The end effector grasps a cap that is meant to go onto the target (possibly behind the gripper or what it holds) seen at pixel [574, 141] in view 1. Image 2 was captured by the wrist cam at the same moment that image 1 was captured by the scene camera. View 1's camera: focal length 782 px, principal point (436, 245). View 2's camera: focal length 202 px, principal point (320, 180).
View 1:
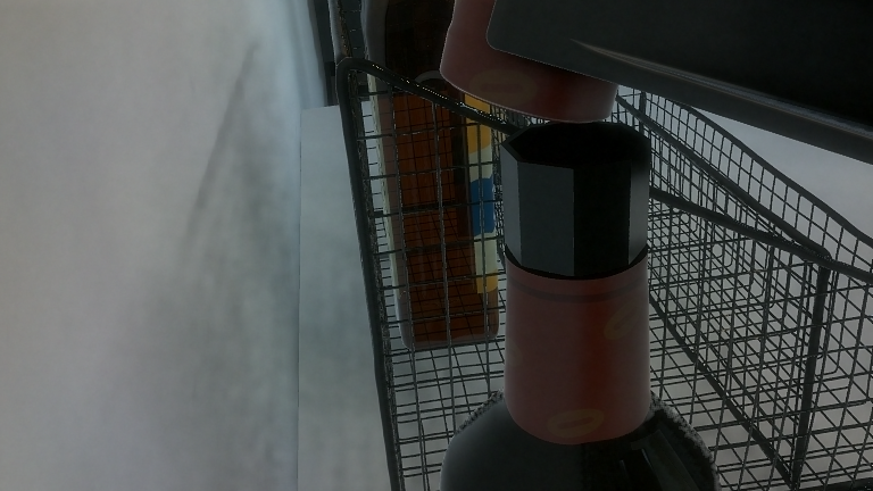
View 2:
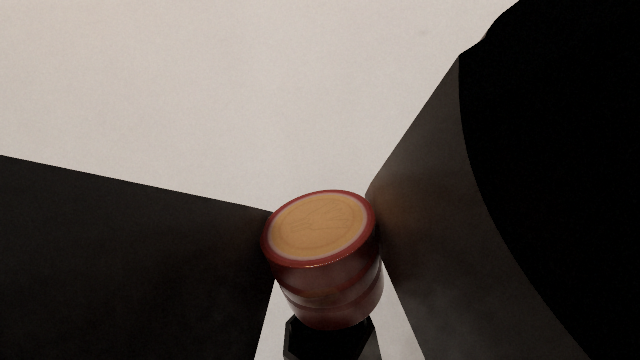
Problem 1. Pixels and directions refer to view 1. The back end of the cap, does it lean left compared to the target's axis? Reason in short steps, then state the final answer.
Bottom at (522, 97)
10 mm back along its center line: (538, 43)
If it were straight, that would be at (520, 42)
The difference has a component of 17.7 px right
At about 5.73 px/mm, that's 17.7 / 5.73 = 3.1 mm
Its back end leans asin(3.1 / 10) = 18° that way, so its bottom points left
Answer: No

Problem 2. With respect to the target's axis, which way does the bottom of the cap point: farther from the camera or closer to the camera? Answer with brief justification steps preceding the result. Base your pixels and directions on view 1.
If it were straight, the cap would be seen about 74° from end-on
It's seen about 77° from end-on
Its back end leans 77 - 74 = 3° farther from the camera, so its bottom points closer to the camera
Answer: Closer

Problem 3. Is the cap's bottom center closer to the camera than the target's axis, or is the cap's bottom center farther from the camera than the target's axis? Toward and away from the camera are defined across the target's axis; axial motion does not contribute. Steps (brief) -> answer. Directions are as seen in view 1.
View 1: bottom at (522, 97), target at (574, 141)
View 2: bottom at (333, 278), target at (326, 324)
Let g be the gap along the axis, d the offset away from view 1's camera, and s the offset to the right in view 1
s ≈ -9.2 mm
In view 1 it looks 8.2 mm out along the axis: 0.94 g + 0.33 d + 0.01 s = 8.2
In view 2 it looks 5.7 mm across the axis (right is positive): 0.91 d - 0.41 s = 5.7
Solving: g = 8.1 mm, d = 2.1 mm
Answer: Farther
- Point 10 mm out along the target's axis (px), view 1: (574, 87)
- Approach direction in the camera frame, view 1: [0.08, 0.89, 0.45]
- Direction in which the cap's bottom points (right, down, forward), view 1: [-0.23, 0.88, 0.41]
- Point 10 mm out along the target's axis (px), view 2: (319, 293)
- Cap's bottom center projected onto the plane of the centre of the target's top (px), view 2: (338, 300)
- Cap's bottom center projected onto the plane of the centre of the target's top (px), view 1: (523, 139)
